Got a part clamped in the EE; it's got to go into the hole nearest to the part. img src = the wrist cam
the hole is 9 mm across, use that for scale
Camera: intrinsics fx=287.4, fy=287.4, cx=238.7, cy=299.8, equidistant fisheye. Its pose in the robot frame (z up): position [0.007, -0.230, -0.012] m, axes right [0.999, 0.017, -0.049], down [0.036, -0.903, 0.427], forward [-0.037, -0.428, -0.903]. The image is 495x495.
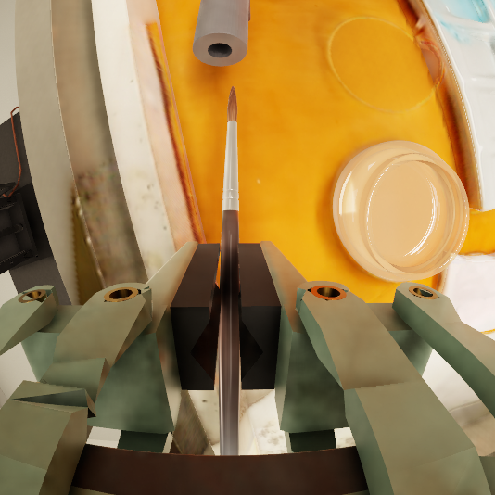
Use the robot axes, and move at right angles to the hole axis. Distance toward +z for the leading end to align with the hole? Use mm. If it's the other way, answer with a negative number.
15.4
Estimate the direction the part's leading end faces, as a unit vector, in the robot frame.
[-0.02, 0.95, -0.31]
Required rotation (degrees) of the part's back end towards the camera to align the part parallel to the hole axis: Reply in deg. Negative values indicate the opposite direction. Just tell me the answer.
1
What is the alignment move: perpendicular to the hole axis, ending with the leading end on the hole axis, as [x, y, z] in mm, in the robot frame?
[-4.2, 5.5, 15.4]
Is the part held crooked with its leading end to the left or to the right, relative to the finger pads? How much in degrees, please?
1 degree right
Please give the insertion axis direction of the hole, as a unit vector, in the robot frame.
[0.00, 0.94, -0.34]
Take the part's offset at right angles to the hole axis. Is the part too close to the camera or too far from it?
Too far
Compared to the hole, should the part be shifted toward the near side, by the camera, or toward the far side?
Toward the near side, 15.8 mm.
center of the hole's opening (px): (219, 50)
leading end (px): (233, 86)
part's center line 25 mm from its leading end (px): (231, 137)
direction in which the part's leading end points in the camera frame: [0.01, -0.99, -0.13]
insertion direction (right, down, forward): [0.03, -0.99, -0.10]
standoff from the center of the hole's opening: 6.4 mm
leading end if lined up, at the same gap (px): (218, 61)
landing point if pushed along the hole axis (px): (233, 75)
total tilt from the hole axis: 2 degrees
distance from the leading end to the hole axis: 16.9 mm
